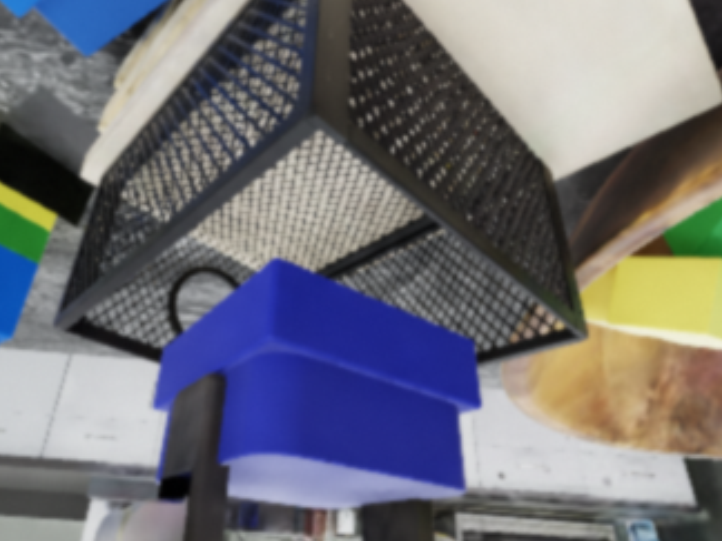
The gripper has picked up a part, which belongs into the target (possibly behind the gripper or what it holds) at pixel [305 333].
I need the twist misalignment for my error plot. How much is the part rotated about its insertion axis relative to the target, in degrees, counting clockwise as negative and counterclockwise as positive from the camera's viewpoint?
8°

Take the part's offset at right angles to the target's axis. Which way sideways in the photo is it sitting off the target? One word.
right

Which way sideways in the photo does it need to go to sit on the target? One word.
left

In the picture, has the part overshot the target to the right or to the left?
It has overshot to the right.

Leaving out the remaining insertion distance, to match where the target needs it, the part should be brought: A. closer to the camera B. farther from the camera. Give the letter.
A
